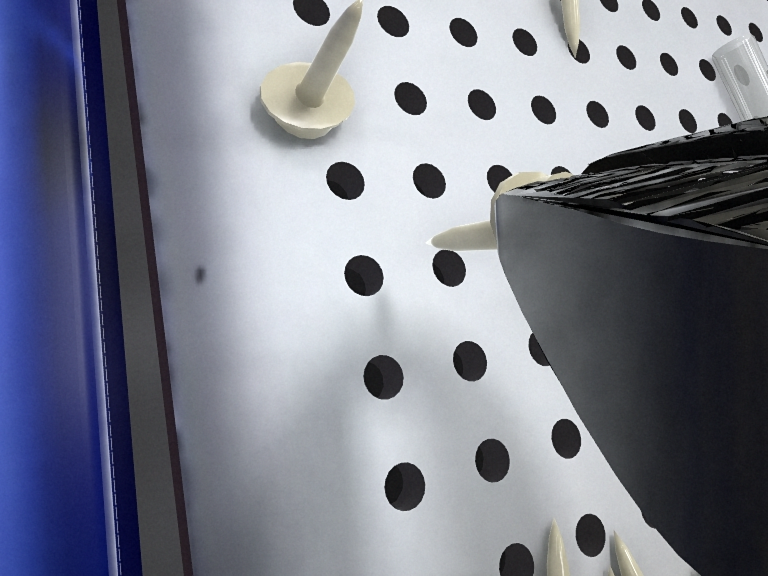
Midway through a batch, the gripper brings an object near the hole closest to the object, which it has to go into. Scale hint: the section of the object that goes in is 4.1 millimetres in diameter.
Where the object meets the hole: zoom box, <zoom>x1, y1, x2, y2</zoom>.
<zoom>320, 100, 520, 300</zoom>
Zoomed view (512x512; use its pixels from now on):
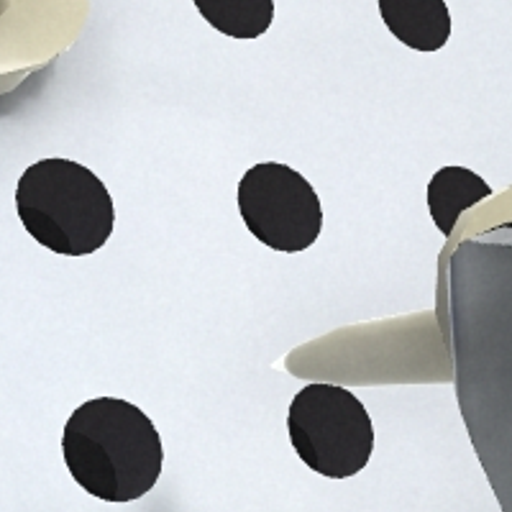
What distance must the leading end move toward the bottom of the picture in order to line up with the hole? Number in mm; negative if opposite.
+3.4
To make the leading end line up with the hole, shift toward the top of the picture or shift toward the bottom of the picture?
Down
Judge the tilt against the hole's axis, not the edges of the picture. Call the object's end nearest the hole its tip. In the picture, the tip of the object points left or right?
left
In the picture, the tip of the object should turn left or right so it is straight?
right
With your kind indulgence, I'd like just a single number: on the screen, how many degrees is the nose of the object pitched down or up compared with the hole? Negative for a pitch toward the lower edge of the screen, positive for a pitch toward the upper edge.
+13.5°
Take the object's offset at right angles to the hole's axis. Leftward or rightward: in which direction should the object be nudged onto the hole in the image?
Leftward
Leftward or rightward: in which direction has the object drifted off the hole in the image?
Rightward
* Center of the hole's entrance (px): (113, 449)
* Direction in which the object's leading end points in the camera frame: [-0.53, 0.00, 0.85]
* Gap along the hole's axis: 17.3 mm
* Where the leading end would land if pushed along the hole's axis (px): (180, 424)
